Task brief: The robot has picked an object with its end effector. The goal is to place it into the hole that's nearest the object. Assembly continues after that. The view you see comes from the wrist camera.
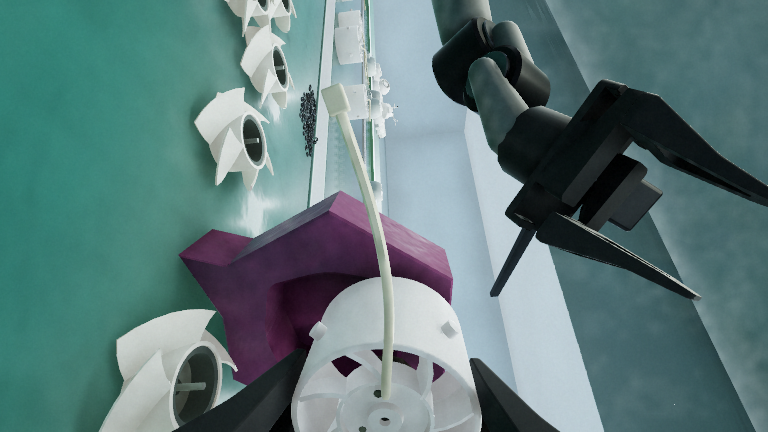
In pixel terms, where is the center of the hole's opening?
(334, 334)

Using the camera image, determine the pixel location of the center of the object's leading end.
(389, 340)

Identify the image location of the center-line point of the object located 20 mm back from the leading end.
(387, 383)

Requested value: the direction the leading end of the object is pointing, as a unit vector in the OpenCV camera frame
[0.06, -0.31, 0.95]

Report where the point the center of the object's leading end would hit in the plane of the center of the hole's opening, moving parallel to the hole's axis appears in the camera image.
(390, 330)

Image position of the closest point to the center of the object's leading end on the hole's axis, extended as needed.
(332, 344)

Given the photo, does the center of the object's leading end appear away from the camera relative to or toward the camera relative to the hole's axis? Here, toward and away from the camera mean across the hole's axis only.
Toward

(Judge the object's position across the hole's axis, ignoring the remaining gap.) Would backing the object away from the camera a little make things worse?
No

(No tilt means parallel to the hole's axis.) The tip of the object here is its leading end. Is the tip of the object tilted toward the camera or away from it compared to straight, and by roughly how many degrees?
Away from the camera, 2°

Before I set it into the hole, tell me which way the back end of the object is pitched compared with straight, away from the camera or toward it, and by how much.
Toward the camera by 2°

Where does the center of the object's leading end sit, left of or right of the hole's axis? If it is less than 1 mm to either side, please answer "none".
Right

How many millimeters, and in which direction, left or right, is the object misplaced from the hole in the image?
20.1 mm, right
